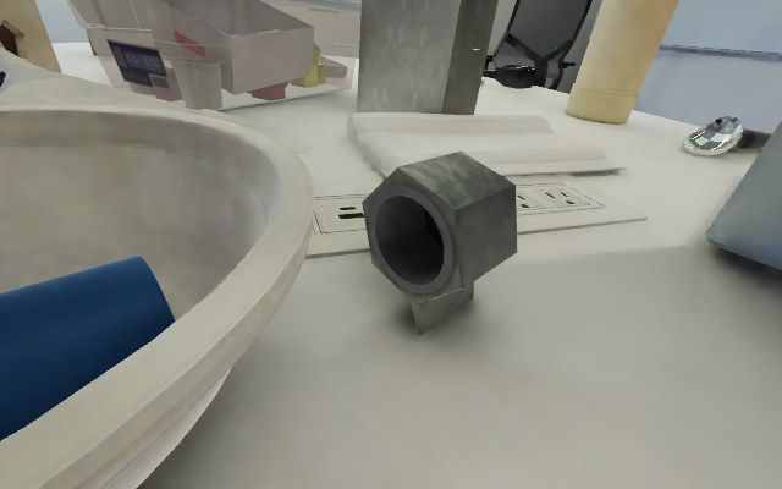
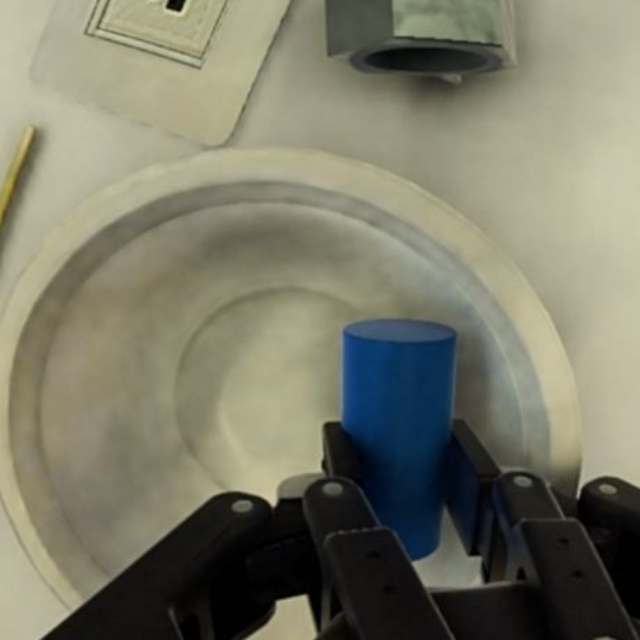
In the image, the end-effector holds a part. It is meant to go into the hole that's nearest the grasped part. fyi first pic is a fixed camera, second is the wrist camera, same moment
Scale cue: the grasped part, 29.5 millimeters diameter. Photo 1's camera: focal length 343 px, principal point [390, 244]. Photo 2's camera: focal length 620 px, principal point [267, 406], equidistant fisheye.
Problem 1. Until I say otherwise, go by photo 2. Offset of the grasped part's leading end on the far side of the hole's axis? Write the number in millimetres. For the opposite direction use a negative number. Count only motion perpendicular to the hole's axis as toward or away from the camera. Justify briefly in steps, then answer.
Photo 2: leading end at [399, 329], hole at [425, 60]
Photo 1: leading end at [166, 318], hole at [406, 241]
Let g be the gap along the axis, d the offset away from photo 2's camera, and s the offset to the right in photo 2
s ≈ -6.6 mm
In photo 2 it looks 65.8 mm out along the axis: 0.98 g + 0.21 d = 65.8
In photo 1 it looks -6.1 mm across the axis (down is positive): 0.75 d + 0.66 s = -6.1
Solving: g = 67.6 mm, d = -2.3 mm
Answer: -2.3

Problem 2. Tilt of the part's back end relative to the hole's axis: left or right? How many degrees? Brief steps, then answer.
Leading end at [399, 329]
50 mm back along its center line: [392, 505]
If it were straight, that would be at [391, 504]
The difference has a component of 0.7 px right
At about 3.55 px/mm, that's 0.7 / 3.55 = 0.2 mm
Its back end leans asin(0.2 / 50) = 0° that way
Answer: 0°
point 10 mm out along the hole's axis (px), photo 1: [384, 251]
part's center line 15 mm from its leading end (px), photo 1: [76, 354]
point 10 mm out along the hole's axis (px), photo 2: [426, 99]
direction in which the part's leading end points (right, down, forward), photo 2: [-0.03, -0.95, -0.33]
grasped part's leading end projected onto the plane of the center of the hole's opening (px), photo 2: [398, 58]
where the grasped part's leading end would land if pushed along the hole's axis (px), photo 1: [392, 227]

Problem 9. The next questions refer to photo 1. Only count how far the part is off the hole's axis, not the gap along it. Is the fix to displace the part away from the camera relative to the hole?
No
